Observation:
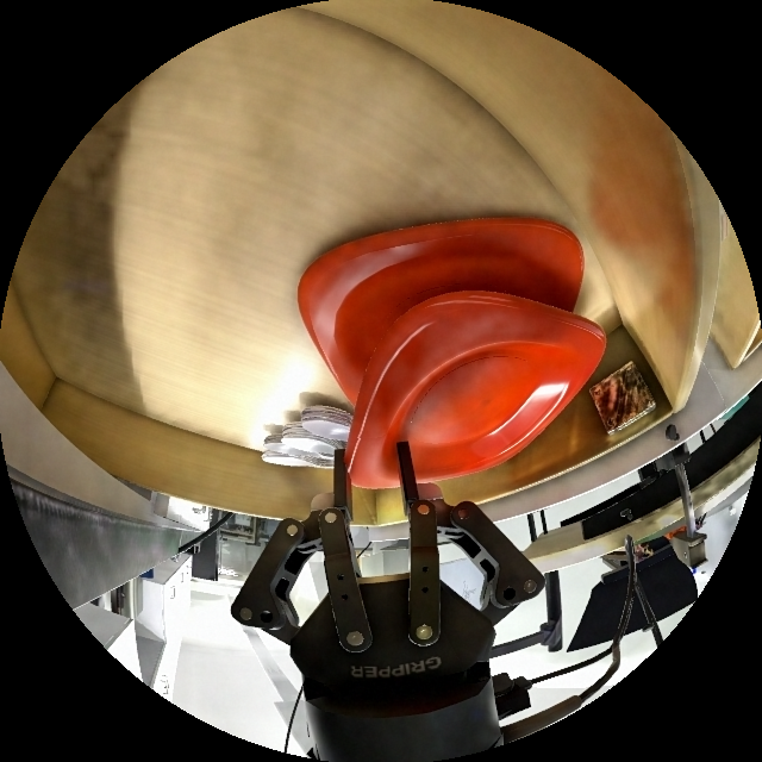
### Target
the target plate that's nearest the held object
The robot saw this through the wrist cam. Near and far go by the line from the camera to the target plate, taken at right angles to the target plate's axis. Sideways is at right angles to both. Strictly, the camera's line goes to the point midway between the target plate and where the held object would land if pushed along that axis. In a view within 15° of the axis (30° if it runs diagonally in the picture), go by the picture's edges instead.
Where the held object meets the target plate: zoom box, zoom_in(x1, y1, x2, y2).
zoom_in(250, 100, 630, 480)
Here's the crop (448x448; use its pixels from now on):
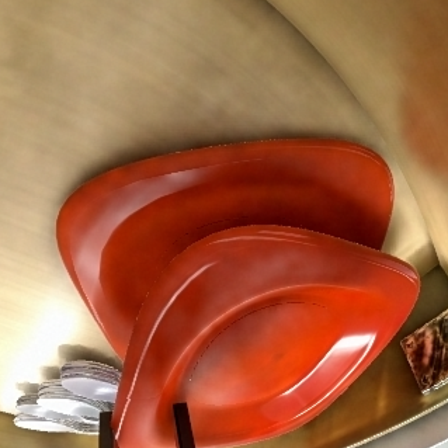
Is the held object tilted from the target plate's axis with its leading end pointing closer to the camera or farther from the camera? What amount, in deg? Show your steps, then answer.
If it were straight, the held object would be seen about 63° from end-on
It's seen about 61° from end-on
Its rear end leans 63 - 61 = 2° closer to the camera, so its leading end points farther from the camera
Final answer: Farther, 2 degrees
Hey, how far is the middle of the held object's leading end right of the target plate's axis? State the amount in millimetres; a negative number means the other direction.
2.3
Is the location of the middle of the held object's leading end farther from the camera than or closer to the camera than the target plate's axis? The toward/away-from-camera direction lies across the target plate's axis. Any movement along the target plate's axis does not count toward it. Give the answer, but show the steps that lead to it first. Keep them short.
Leading end at (264, 360), target plate at (242, 298)
Gap along the axis ≈ 28.1 mm
Pushed straight in, it lands at (252, 316)
Its miss has a component of 19.7 px farther from the camera
Scale that way ≈ 1.14 px/mm
Offset = 19.7 / 1.14 = 17.3 mm
Final answer: Farther
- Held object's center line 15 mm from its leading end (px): (277, 384)
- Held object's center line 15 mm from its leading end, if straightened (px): (271, 387)
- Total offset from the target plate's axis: 17.5 mm
